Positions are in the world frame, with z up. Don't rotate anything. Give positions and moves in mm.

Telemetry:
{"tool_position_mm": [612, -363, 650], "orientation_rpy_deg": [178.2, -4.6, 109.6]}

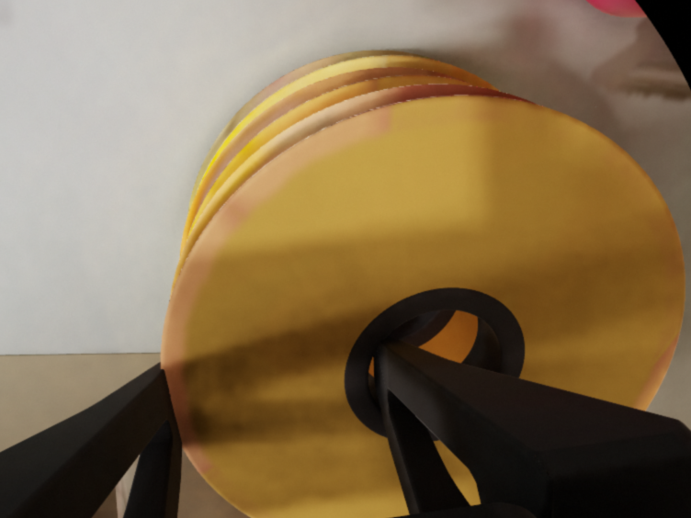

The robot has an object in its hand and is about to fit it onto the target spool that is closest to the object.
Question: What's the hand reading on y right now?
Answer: -363 mm
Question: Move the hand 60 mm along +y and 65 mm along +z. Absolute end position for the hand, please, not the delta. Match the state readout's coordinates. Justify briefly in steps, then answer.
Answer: Now at [612, -363, 650]
Move by [0, 60, 65]
x: 612 + 0 = 612
y: -363 + 60 = -303
z: 650 + 65 = 715
Answer: [612, -303, 715]
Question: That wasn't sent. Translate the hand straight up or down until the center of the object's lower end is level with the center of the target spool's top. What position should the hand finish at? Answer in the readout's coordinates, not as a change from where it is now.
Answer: [612, -363, 627]
